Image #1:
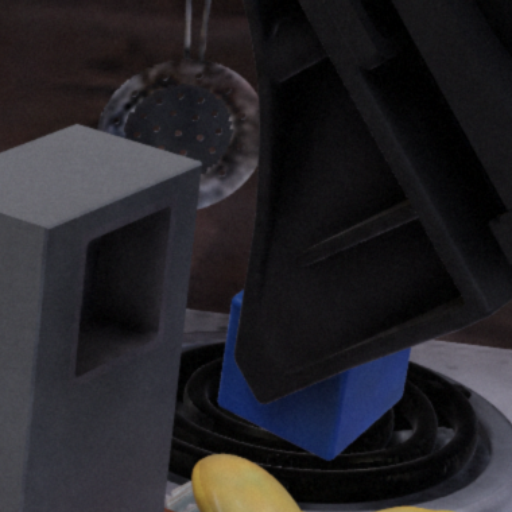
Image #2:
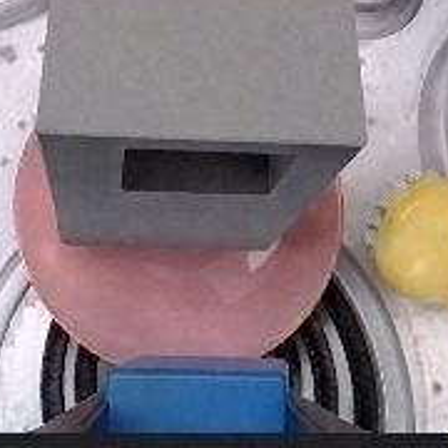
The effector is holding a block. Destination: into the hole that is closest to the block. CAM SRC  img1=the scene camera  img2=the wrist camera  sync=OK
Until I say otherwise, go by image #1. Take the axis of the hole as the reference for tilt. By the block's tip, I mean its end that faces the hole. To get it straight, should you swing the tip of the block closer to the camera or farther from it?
farther
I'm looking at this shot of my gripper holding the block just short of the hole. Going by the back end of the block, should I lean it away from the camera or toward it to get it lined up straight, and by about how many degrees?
Toward the camera, 4°
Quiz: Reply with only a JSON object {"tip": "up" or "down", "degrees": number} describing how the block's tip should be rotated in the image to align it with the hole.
{"tip": "down", "degrees": 7}
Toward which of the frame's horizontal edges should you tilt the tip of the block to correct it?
Toward the bottom edge
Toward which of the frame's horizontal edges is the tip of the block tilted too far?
Toward the top edge
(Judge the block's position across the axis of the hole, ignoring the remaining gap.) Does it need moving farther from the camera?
Yes.
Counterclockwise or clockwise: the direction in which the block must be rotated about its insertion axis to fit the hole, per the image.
clockwise
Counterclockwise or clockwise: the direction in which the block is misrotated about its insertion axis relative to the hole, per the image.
counterclockwise
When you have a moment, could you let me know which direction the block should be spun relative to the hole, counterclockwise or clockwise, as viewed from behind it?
Clockwise
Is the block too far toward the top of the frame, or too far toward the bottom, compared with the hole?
Too far toward the top
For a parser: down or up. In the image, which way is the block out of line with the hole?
up
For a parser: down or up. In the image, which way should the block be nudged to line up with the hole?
down
